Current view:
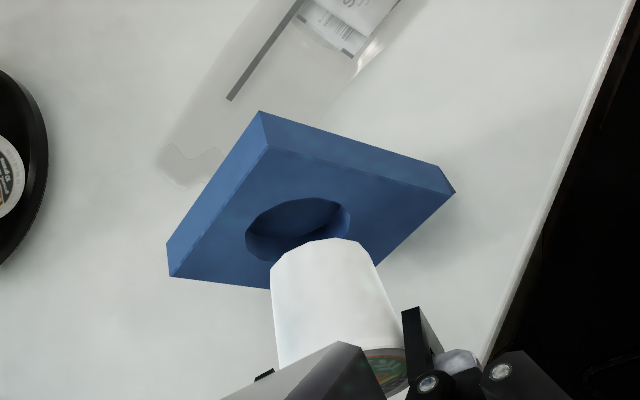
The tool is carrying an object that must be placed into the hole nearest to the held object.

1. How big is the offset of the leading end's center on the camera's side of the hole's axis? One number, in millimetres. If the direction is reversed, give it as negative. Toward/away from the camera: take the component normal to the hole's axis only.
-6.2
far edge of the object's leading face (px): (324, 290)
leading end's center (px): (318, 266)

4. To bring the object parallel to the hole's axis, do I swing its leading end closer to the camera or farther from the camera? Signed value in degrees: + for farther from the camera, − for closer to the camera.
0
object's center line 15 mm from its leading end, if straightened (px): (328, 302)
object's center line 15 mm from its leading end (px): (328, 302)
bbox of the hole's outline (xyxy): [245, 197, 350, 263]
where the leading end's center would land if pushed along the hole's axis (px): (311, 238)
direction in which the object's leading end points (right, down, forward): [-0.23, -0.77, 0.59]
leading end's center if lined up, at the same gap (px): (305, 260)
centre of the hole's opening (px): (298, 232)

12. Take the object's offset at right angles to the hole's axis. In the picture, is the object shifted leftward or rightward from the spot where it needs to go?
It's shifted rightward.
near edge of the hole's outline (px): (289, 200)
